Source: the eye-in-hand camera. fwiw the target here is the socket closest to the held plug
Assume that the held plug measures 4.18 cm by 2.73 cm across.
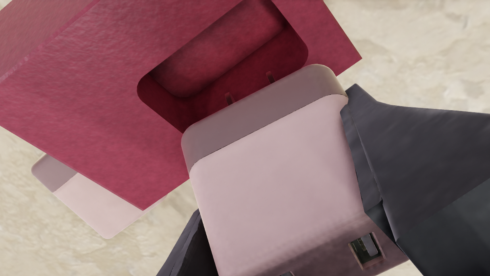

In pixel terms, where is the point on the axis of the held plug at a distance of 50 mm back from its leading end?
[309, 226]
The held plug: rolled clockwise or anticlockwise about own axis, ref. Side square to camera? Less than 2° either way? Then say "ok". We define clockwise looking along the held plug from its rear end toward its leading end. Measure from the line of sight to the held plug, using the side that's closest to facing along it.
Anticlockwise
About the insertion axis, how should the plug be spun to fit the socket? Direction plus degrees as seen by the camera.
CCW 11°
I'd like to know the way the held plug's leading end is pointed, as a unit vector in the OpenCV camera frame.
[-0.26, -0.68, 0.68]
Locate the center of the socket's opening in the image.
[224, 72]
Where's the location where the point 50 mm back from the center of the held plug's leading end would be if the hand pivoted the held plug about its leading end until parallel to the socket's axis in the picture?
[311, 226]
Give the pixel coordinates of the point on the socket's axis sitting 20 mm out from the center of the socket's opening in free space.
[243, 118]
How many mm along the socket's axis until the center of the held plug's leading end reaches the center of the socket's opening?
7.8 mm
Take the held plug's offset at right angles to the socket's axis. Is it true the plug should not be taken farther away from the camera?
Yes
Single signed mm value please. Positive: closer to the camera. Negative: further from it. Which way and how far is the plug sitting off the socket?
-1.5
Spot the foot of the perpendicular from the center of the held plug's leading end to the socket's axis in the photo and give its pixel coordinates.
[231, 89]
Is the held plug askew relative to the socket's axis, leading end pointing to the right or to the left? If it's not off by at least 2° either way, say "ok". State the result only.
ok
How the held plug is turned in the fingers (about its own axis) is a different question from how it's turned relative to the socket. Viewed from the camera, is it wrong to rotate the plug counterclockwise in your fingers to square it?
No
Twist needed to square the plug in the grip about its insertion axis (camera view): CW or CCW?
CCW
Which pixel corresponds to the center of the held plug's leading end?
[249, 86]
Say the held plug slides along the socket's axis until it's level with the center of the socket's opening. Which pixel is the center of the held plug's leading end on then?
[242, 69]
